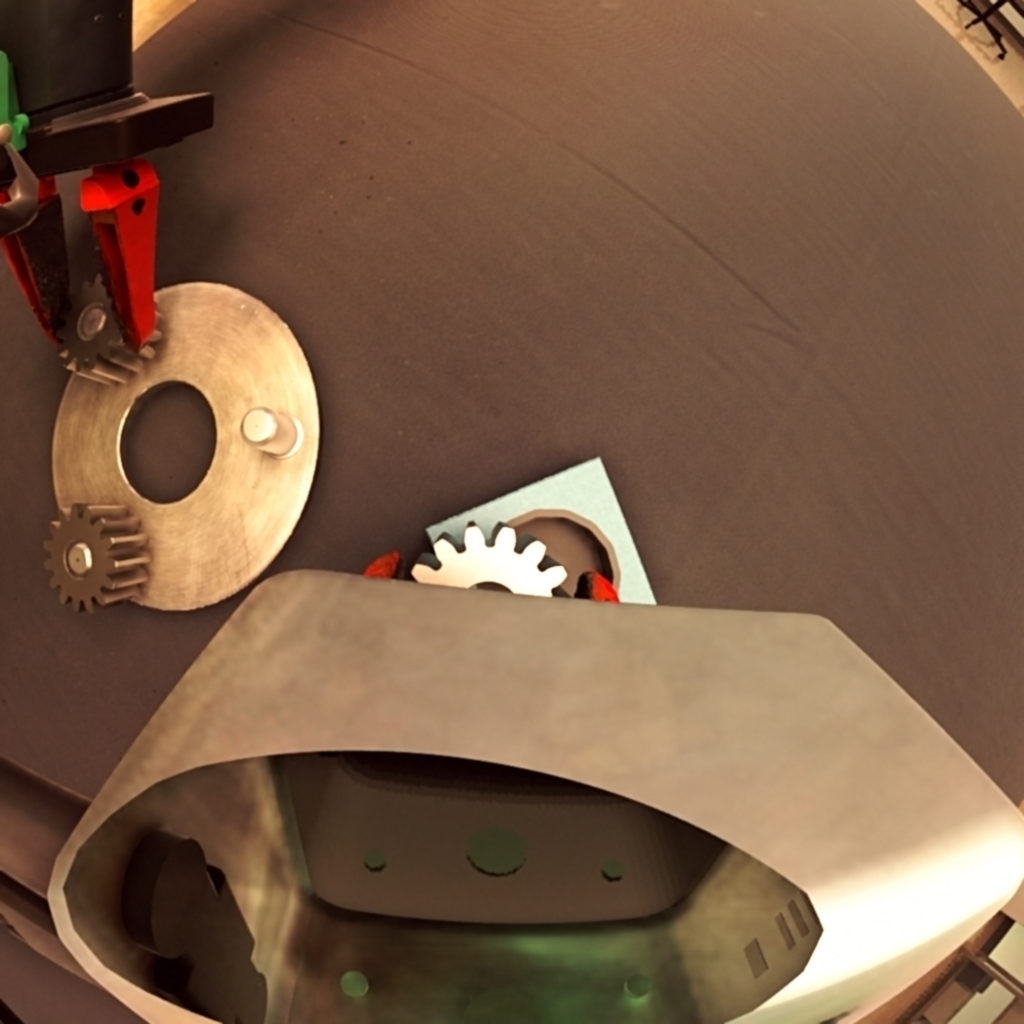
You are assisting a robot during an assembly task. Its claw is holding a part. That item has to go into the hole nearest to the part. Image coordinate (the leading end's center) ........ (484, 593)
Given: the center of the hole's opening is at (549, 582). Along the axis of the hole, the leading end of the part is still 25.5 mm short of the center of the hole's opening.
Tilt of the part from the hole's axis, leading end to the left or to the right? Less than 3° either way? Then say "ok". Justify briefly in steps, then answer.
Leading end at (484, 593)
10 mm back along its center line: (486, 600)
If it were straight, that would be at (486, 599)
The difference has a component of 0.4 px to the left
At about 3.72 px/mm, that's 0.4 / 3.72 = 0.1 mm
Its back end leans asin(0.1 / 10) = 1° that way, so its leading end points to the right
=> ok

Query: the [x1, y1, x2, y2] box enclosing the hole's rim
[483, 516, 612, 646]

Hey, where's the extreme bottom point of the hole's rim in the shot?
(549, 646)

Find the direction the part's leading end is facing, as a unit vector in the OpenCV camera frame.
[-0.09, -0.03, 1.00]

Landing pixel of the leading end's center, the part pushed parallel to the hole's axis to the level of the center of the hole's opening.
(481, 580)
